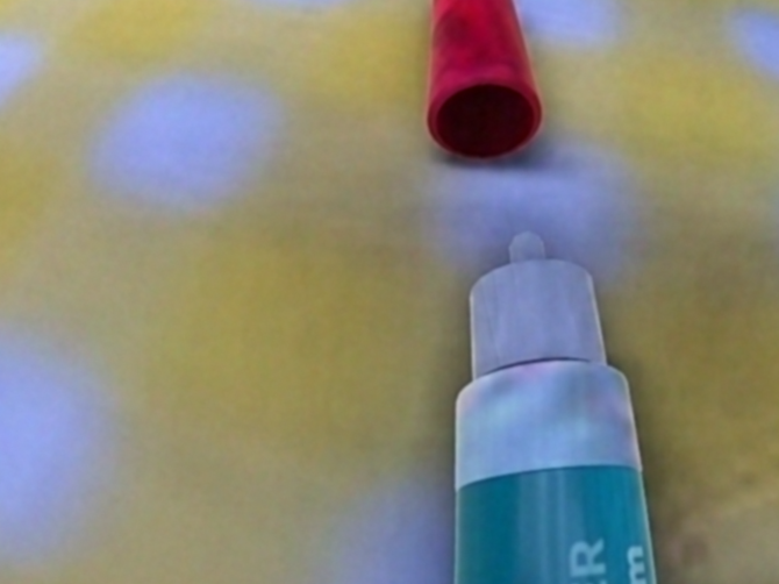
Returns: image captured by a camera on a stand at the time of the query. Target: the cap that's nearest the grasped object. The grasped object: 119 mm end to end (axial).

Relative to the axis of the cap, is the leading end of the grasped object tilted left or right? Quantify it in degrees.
right, 1°

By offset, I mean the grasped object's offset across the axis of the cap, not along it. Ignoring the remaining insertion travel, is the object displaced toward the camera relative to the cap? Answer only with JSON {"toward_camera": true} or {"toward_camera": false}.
{"toward_camera": true}

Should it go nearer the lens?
No

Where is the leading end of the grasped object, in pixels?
x=525, y=234

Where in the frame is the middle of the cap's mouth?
x=485, y=121

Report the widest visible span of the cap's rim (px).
98 px

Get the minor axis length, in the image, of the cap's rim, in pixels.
71 px

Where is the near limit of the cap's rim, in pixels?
x=479, y=84

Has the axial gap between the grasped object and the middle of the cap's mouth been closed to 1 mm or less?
no

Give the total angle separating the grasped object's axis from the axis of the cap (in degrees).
1°
